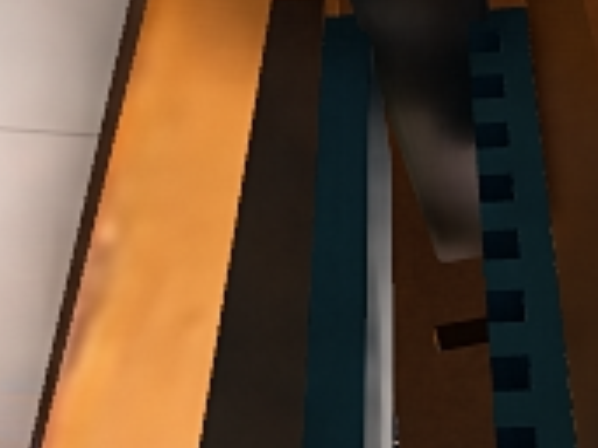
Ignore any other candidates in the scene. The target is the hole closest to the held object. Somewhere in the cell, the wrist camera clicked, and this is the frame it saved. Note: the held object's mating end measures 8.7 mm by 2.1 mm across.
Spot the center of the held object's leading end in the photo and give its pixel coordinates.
[468, 252]

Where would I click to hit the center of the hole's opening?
[483, 330]

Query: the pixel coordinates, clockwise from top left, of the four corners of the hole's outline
[433, 326], [528, 309], [533, 334], [437, 351]

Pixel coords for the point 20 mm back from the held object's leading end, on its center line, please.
[446, 124]

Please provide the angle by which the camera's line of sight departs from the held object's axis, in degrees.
27.8

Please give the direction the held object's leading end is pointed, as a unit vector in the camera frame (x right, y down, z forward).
[0.16, 0.61, 0.78]

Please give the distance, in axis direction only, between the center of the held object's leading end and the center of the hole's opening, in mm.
18

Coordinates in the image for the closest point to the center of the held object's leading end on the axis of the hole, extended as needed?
[463, 226]

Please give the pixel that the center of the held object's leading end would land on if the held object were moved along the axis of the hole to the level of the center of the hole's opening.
[487, 354]

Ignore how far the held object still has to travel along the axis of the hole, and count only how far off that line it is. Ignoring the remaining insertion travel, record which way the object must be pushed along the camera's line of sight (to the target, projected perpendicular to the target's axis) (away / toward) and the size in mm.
Away, 3 mm

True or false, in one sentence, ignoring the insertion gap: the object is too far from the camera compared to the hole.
False, it is not too far from the camera.

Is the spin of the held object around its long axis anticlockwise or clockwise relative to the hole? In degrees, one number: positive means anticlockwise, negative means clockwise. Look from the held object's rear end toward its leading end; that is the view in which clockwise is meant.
-6.5

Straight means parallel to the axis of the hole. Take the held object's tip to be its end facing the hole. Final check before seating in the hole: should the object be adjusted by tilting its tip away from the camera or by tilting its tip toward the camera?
It should be adjusted by tilting its tip 4.4° toward the camera.

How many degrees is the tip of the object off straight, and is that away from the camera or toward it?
4.4°, away from the camera

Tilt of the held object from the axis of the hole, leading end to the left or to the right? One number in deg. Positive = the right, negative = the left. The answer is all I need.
-0.6
